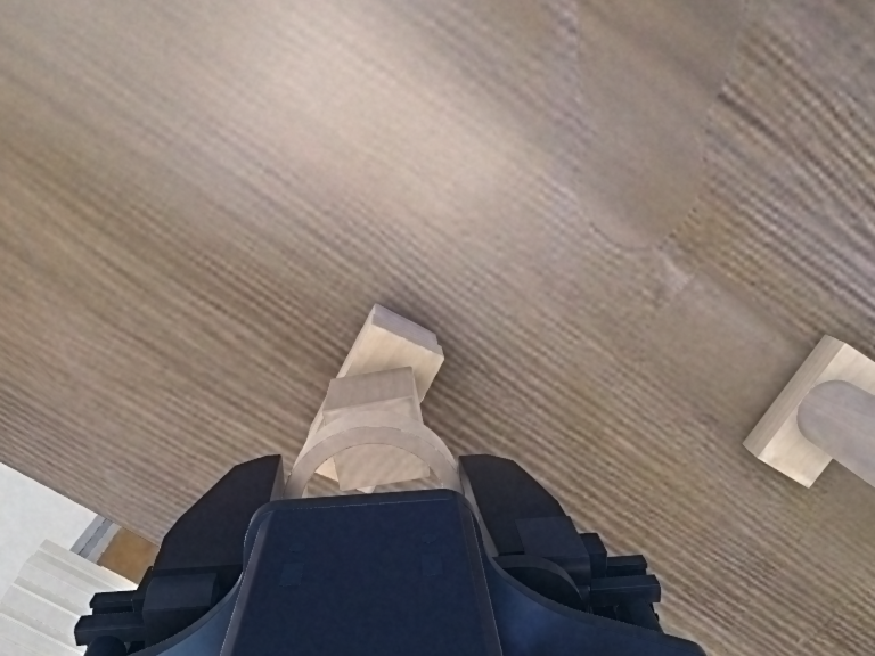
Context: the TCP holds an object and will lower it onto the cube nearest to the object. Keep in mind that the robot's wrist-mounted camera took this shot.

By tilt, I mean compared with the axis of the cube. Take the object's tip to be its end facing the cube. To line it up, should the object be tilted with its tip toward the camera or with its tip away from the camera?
Tilt it 8° with its tip toward the camera.
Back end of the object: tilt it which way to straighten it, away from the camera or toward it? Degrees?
Away from the camera, 8°
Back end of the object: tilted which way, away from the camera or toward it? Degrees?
Toward the camera, 8°
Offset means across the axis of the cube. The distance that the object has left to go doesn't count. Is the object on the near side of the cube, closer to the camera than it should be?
Yes
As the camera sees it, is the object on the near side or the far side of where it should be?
the near side
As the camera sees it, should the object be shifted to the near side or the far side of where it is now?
the far side
